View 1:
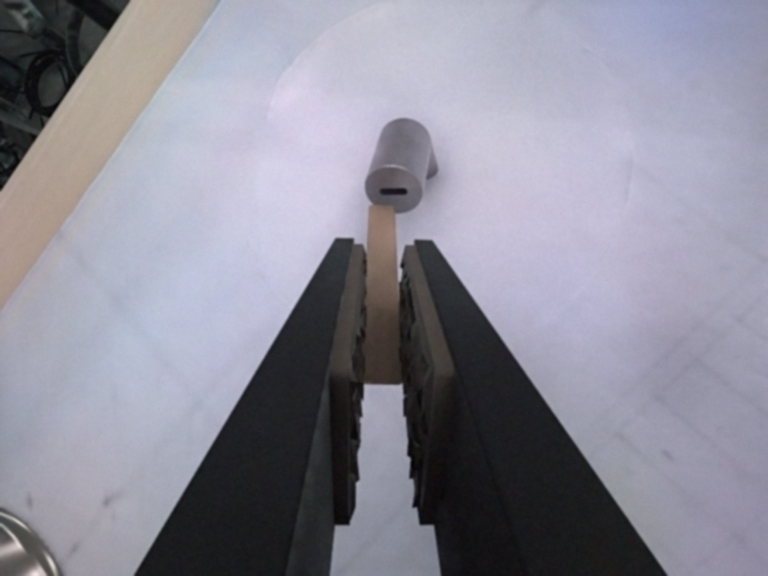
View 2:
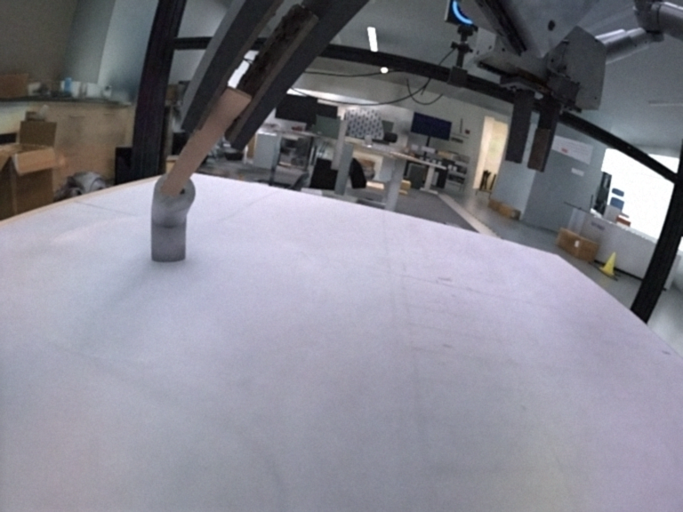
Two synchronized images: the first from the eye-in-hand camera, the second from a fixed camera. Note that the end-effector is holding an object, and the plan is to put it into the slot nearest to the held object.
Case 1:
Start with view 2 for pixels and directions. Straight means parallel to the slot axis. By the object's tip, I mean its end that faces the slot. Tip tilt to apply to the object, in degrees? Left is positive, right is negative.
-9°
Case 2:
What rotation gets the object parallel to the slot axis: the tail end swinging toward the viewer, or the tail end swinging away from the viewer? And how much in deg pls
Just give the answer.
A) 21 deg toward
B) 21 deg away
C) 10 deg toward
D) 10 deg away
C
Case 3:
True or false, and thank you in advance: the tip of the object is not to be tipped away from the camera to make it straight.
False
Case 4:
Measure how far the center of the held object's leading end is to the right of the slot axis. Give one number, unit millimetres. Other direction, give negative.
-2.7
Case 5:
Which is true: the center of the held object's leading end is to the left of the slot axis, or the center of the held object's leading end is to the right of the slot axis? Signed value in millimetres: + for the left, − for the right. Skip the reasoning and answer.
+2.7
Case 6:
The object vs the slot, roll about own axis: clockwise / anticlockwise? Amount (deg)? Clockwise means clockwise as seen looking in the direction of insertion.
12 deg clockwise
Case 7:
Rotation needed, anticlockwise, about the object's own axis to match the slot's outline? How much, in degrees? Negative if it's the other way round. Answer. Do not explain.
+12
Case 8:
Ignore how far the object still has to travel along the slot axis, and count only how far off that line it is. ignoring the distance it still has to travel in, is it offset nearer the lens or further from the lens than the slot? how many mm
nearer the lens, 3.7 mm
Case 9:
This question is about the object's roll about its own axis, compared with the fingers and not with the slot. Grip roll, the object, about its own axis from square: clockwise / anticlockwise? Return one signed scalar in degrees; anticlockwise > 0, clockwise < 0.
-2
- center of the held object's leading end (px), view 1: (381, 206)
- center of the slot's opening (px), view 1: (393, 191)
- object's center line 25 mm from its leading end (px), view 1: (381, 257)
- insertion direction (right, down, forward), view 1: [0.17, -0.81, 0.57]
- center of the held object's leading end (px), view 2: (167, 193)
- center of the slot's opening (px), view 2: (174, 191)
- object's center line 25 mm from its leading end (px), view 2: (188, 162)
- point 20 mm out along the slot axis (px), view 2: (181, 172)
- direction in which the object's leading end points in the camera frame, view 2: [-0.69, 0.31, 0.65]
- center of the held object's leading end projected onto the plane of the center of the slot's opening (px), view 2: (166, 197)
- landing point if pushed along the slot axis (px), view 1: (383, 198)
